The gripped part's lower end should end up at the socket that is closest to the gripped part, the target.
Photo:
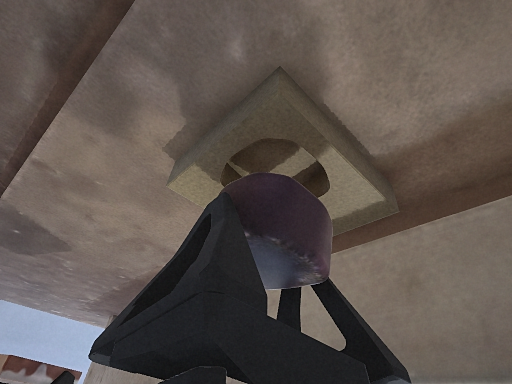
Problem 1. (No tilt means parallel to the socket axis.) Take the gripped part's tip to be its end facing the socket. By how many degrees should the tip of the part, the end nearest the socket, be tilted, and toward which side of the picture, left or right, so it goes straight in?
8° to the left

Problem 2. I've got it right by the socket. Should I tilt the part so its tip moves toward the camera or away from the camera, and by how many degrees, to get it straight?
Tip away from the camera, 2°

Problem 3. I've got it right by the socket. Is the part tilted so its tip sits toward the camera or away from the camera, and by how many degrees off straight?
Tip toward the camera, 2°
